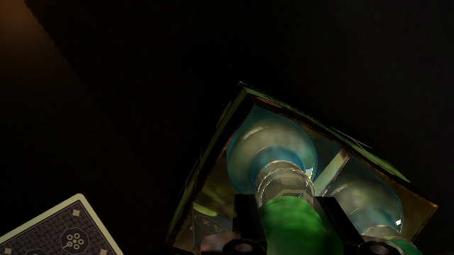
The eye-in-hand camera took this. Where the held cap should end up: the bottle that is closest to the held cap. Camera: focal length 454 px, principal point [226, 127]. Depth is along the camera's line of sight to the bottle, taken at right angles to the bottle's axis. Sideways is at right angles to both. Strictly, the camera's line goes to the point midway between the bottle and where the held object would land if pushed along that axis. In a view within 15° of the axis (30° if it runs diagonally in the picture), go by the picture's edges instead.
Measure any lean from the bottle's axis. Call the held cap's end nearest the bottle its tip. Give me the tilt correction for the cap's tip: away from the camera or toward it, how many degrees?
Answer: Away from the camera, 5°

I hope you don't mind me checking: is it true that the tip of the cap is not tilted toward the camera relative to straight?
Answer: No

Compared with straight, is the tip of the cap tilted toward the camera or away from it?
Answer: The tip is tilted 5° toward the camera.

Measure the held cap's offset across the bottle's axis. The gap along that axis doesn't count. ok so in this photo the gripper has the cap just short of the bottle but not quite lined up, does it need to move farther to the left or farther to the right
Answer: farther to the right

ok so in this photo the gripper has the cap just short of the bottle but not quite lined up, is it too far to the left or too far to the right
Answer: too far to the left

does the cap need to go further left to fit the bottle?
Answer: no
